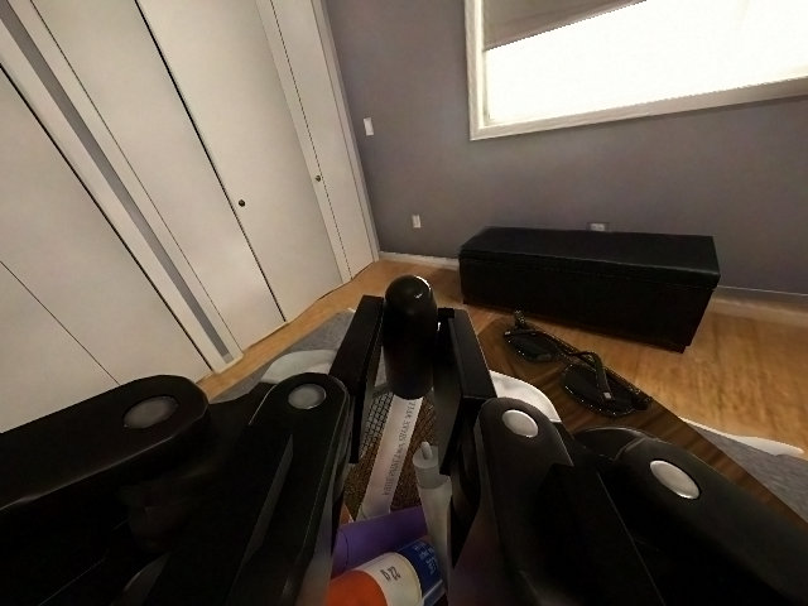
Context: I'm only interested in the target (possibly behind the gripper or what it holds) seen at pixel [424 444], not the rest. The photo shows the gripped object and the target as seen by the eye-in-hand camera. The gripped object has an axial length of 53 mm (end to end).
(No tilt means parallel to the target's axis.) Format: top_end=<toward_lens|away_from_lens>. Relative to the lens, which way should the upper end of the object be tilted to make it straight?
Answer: top_end=away_from_lens
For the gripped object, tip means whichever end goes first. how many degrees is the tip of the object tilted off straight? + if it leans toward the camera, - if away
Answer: -24.1°
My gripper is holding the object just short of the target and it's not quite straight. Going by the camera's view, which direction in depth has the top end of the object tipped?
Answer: Toward the camera
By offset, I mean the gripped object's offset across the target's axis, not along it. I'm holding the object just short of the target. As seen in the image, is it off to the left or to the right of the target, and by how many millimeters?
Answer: To the right, 2.1 mm
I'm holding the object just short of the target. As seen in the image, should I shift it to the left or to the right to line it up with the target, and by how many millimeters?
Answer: To the left, 2.1 mm
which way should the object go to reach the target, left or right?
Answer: left
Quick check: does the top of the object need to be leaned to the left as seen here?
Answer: Yes.
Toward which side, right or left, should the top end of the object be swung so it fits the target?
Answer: left
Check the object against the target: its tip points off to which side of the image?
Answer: Left
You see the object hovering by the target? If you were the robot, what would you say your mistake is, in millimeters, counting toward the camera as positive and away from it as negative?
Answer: -1.6 mm
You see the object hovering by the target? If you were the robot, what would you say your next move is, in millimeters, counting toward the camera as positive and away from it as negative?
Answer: +1.6 mm
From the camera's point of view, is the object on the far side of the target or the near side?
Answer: The far side
